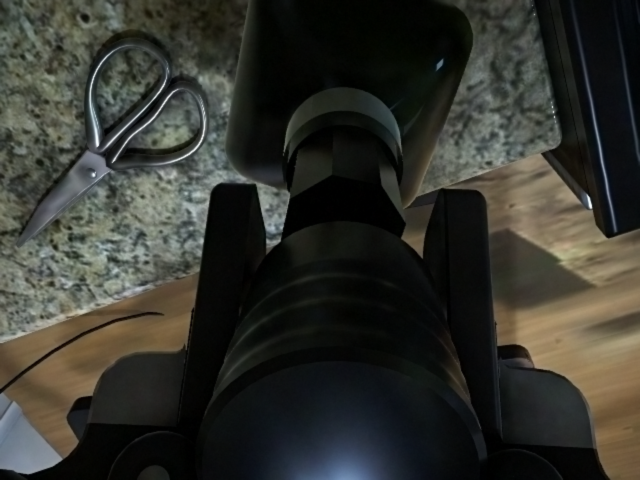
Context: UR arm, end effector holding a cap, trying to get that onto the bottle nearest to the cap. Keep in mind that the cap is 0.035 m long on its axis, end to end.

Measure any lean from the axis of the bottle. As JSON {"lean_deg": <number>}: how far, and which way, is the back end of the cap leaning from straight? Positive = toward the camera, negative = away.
{"lean_deg": 8}

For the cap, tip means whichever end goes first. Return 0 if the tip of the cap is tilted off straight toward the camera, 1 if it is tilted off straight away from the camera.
1

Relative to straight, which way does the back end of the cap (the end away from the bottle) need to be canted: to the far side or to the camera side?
Far side
